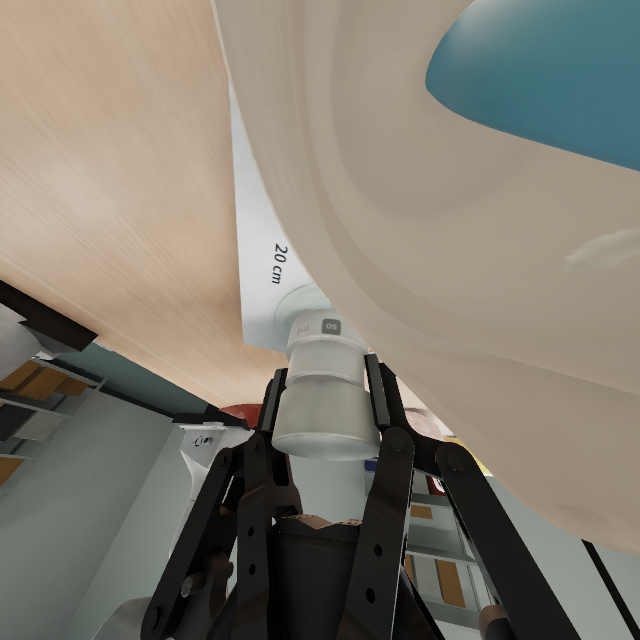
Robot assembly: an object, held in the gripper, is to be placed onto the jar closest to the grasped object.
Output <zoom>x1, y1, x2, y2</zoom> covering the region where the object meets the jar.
<zoom>290, 350, 420, 480</zoom>
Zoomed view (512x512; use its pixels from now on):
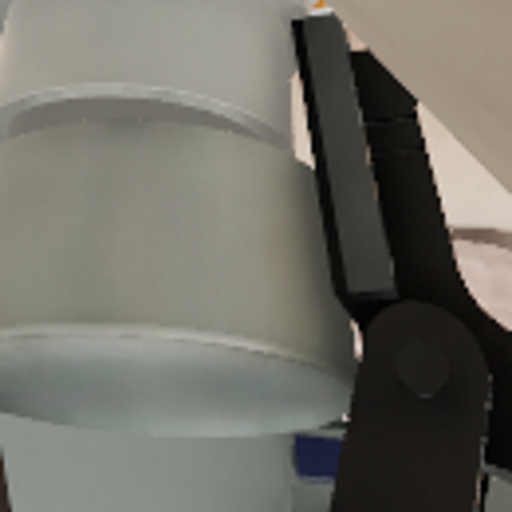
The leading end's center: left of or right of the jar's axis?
Right
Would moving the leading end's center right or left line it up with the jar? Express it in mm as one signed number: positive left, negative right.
2.1
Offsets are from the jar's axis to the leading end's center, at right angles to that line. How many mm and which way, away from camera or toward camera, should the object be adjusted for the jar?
8.1 mm toward the camera.
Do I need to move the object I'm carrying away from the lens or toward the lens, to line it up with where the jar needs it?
I need to move it toward the lens.
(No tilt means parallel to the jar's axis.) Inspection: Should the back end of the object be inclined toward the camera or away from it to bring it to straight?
The back end should be inclined 4° away from the camera.
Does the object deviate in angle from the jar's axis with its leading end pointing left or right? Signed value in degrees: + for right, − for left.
-2
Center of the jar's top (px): [136, 157]
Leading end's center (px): [146, 207]
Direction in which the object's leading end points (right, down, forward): [0.06, -0.71, 0.71]
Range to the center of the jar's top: 11.3 cm
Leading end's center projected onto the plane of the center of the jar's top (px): [148, 179]
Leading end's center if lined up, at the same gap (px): [133, 187]
